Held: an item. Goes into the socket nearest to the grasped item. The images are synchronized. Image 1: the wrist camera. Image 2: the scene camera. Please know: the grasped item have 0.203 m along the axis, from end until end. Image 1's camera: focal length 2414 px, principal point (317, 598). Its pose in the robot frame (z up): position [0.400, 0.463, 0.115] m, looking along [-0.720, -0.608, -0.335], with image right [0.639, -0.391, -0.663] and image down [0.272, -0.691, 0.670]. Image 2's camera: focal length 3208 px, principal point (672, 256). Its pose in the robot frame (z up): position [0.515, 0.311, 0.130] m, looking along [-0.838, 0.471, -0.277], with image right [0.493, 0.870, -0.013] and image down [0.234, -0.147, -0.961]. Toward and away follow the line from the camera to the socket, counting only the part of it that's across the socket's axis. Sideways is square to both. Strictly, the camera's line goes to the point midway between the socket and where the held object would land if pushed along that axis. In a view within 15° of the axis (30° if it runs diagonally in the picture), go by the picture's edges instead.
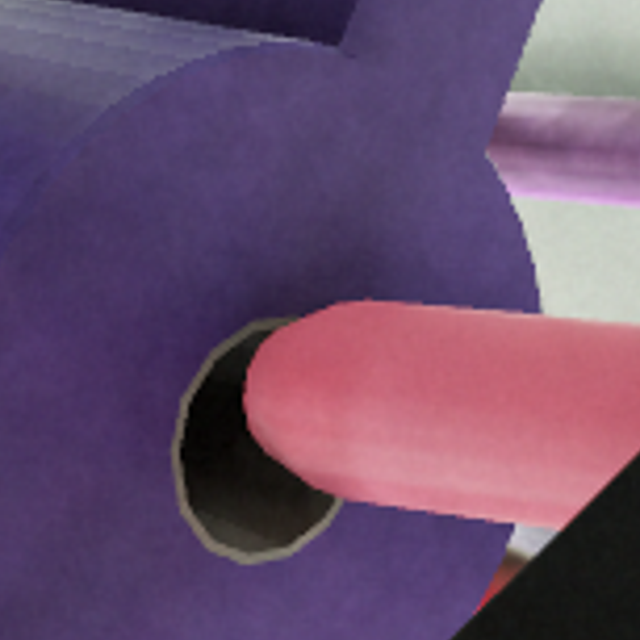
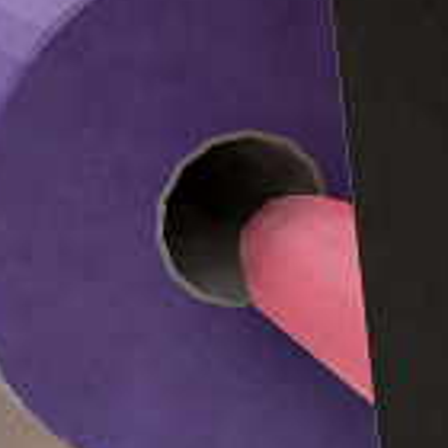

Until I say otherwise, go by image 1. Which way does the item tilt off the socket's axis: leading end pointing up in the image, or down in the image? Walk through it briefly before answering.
Leading end at (291, 392)
10 mm back along its center line: (437, 411)
If it were straight, that would be at (422, 435)
The difference has a component of 28.2 px up in the image
At about 20.7 px/mm, that's 28.2 / 20.7 = 1.4 mm
Its rear end leans asin(1.4 / 10) = 8° that way, so its leading end points down in the image
=> Down
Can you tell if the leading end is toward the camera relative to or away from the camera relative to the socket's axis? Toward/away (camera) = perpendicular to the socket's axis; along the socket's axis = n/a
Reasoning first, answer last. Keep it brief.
Image 1: leading end at (291, 392), socket at (272, 441)
Image 2: leading end at (283, 240), socket at (243, 218)
Let g be the gap along the axis, d the offset away from image 1's camera, and s the offset downward in image 1
s ≈ -2.7 mm
In image 1 it looks 0.1 mm out along the axis: 0.66 g + 0.75 d + 0.01 s = 0.1
In image 2 it looks -0.1 mm across the axis (down is positive): 0.94 d - 0.33 s = -0.1
Solving: g = 1.4 mm, d = -1.1 mm
=> Toward
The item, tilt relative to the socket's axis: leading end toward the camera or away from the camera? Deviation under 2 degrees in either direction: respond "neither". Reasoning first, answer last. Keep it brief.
Leading end at (291, 392)
10 mm back along its center line: (437, 411)
If it were straight, that would be at (422, 435)
The difference has a component of 7.9 px away from the camera
At about 14.6 px/mm, that's 7.9 / 14.6 = 0.5 mm
Its rear end leans asin(0.5 / 10) = 3° that way, so its leading end points toward the camera
=> Toward
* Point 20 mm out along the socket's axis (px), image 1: (542, 538)
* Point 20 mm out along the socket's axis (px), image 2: (358, 286)
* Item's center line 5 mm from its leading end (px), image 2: (313, 265)
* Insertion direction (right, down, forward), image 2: [-0.49, -0.23, 0.84]
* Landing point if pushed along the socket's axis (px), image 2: (276, 235)
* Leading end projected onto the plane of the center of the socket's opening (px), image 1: (274, 386)
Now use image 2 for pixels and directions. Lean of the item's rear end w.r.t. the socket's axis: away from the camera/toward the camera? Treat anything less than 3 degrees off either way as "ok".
Away
